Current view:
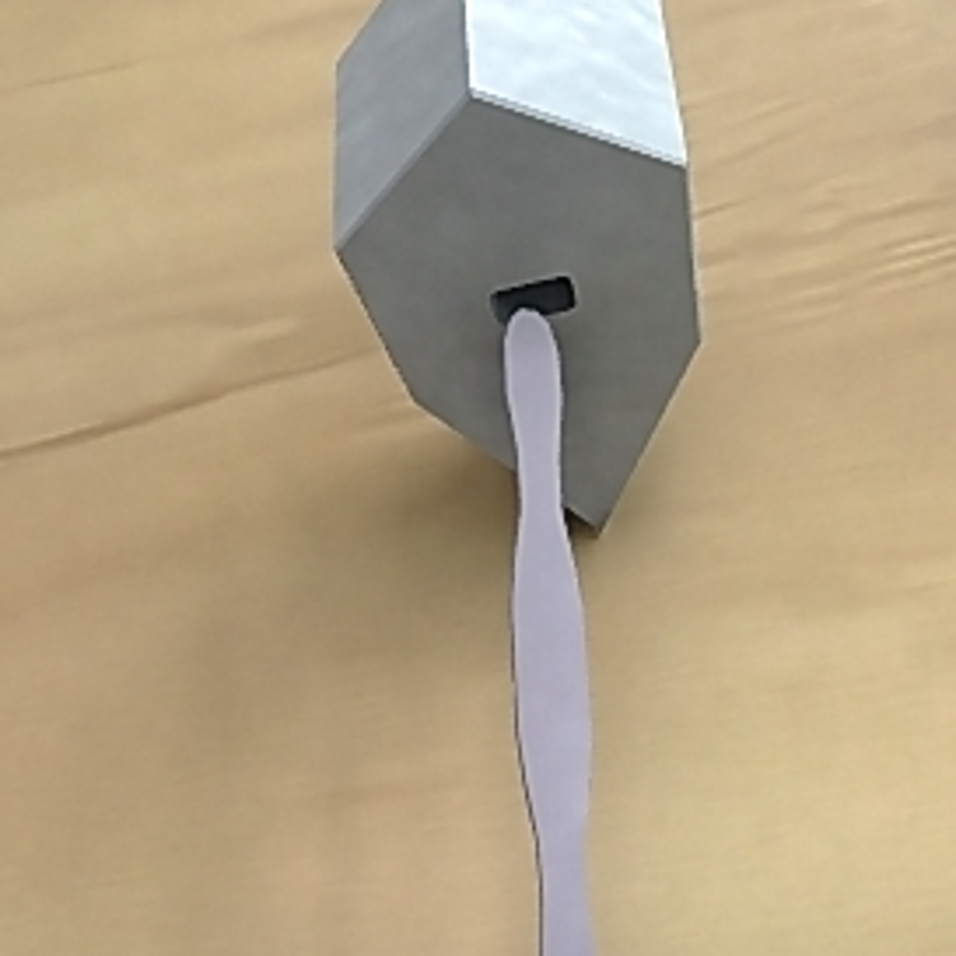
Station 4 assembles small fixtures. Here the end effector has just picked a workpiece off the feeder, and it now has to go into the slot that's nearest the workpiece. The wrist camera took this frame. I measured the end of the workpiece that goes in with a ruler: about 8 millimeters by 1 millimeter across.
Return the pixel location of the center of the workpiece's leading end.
(528, 311)
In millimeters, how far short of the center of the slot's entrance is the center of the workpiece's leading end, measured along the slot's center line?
6.4 mm
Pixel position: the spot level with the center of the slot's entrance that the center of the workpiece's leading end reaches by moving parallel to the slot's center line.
(526, 278)
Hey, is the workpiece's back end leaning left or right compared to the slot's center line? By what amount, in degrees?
left, 1°
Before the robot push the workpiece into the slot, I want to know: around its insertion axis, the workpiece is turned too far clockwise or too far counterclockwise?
Too far clockwise
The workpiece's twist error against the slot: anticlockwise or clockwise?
The twist error is clockwise.
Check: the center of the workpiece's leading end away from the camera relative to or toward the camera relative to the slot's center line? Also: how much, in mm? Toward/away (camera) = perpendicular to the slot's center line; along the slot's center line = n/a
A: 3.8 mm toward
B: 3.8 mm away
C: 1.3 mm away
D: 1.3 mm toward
A
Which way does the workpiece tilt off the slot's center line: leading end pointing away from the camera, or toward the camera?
toward
